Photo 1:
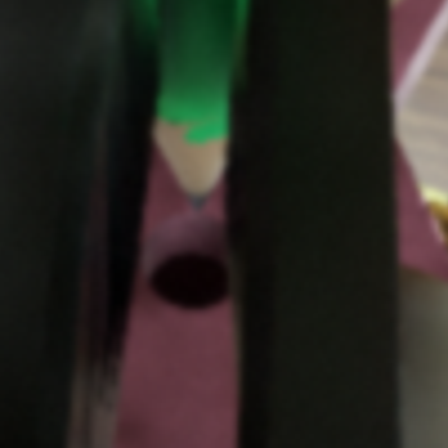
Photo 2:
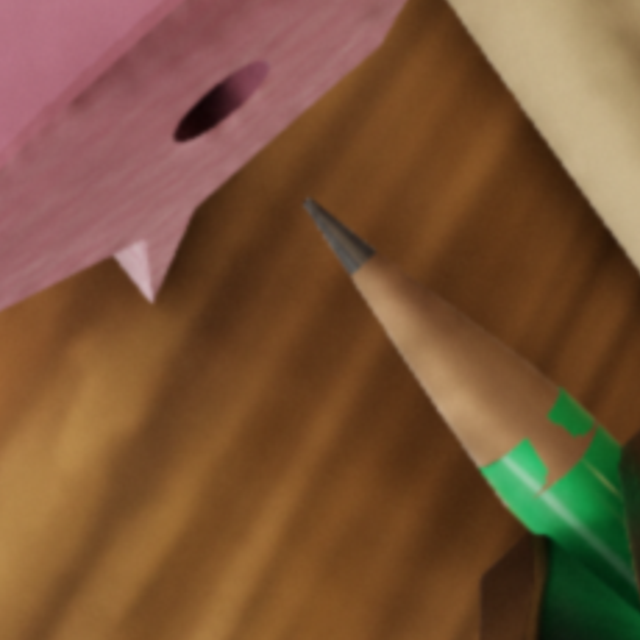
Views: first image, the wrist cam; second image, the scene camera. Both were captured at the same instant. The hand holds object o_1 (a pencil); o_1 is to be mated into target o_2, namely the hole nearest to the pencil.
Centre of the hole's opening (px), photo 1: [192, 260]
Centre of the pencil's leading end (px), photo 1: [198, 209]
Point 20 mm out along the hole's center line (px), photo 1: [193, 186]
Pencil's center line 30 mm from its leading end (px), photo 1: [193, 26]
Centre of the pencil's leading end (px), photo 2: [305, 199]
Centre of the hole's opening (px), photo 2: [222, 101]
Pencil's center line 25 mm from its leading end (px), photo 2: [554, 461]
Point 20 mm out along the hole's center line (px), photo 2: [413, 327]
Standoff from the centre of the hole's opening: 8.6 mm
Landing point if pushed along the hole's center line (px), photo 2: [227, 106]
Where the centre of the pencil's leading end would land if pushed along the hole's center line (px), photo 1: [197, 239]
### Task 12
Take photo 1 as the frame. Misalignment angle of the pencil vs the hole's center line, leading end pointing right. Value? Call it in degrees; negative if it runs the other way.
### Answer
1
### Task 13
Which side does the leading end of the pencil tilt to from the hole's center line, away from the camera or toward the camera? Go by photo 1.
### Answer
Toward
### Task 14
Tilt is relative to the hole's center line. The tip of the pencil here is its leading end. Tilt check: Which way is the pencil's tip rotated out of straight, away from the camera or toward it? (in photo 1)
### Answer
The tip is rotated 5° toward the camera.
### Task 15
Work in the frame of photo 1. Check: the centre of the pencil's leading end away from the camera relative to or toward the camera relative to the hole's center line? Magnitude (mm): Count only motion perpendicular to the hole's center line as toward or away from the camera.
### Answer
Away, 1.8 mm
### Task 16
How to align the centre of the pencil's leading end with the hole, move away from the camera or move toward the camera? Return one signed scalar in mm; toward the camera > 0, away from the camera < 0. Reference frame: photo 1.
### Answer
1.8
